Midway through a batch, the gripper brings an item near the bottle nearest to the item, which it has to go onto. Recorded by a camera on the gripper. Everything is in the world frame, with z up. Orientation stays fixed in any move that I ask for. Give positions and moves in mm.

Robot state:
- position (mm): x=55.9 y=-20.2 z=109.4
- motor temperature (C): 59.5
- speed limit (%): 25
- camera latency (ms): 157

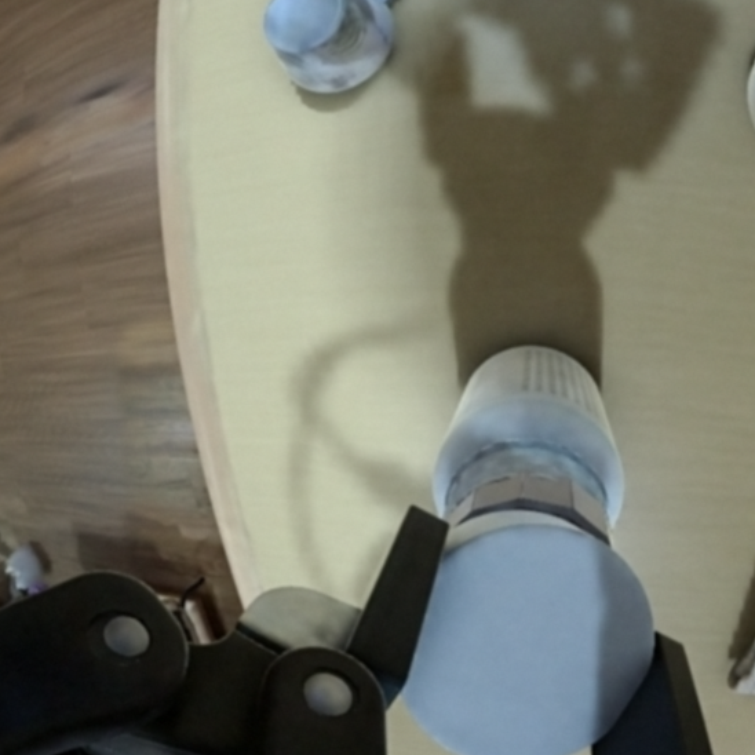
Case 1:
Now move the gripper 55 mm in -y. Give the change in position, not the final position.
x=0.0 y=-55.0 z=0.0

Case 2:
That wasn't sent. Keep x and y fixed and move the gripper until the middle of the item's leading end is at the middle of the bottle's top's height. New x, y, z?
x=55.9 y=-20.2 z=98.1

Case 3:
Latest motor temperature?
59.5 C
